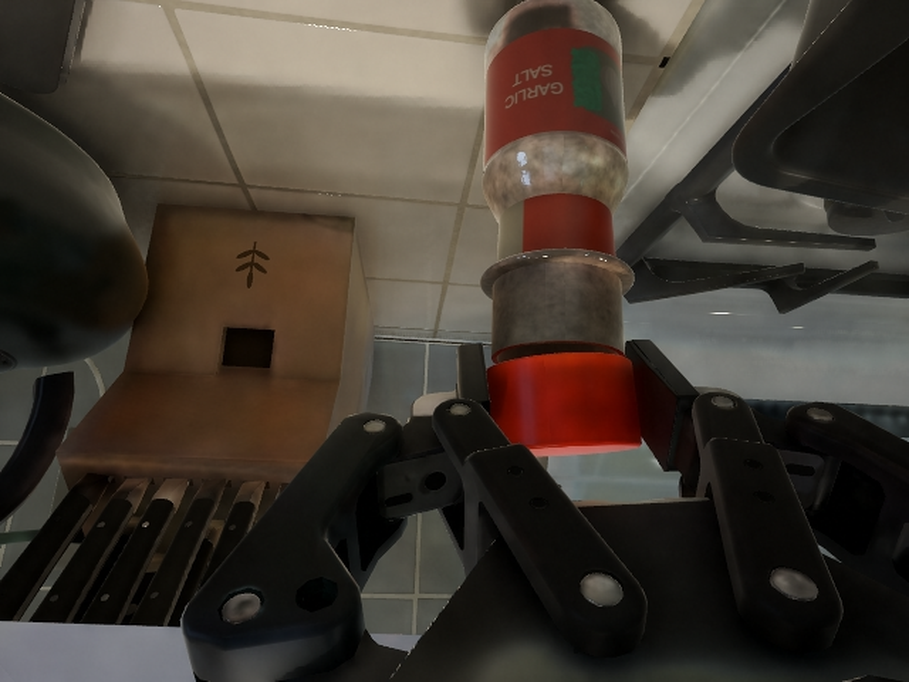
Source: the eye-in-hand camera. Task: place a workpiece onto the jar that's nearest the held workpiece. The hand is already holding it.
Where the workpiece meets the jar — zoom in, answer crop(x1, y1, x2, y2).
crop(410, 260, 700, 550)
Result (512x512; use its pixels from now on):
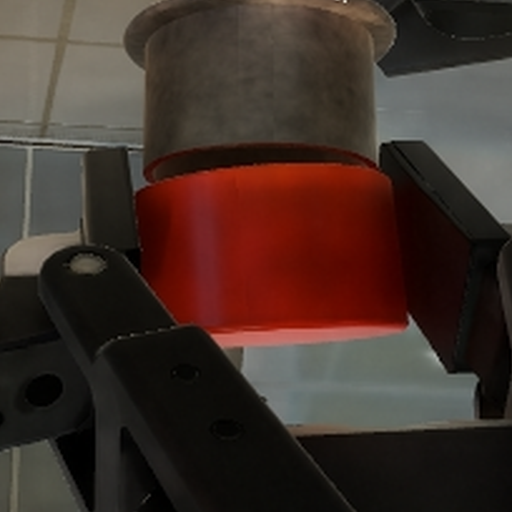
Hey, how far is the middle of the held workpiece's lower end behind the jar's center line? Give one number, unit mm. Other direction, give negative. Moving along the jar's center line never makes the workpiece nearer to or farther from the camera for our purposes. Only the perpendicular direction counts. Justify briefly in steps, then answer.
Leading end at [256, 193], jar at [258, 175]
Gap along the axis ≈ 2.4 mm
Pushed straight on, it lands at [255, 178]
Its miss has a component of 3.5 px away from the viewer
Scale that way ≈ 1.54 px/mm
Offset = 3.5 / 1.54 = 2.3 mm
Answer: +2.3
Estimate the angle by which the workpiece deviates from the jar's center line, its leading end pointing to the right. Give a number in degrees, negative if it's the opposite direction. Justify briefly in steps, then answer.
Leading end at [256, 193]
20 mm back along its center line: [267, 316]
If it were straight, that would be at [258, 316]
The difference has a component of 9.1 px to the right
At about 6.41 px/mm, that's 9.1 / 6.41 = 1.4 mm
Its tail end leans asin(1.4 / 20) = 4° that way, so its leading end points to the left
Answer: -4
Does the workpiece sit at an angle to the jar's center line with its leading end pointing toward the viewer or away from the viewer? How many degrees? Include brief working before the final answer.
If it were straight, the workpiece would be seen about 76° from end-on
It's seen about 79° from end-on
Its tail end leans 79 - 76 = 3° away from the viewer, so its leading end points toward the viewer
Answer: toward, 3°
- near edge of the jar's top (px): [258, 142]
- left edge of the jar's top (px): [142, 176]
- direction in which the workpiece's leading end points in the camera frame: [-0.04, -0.97, 0.26]
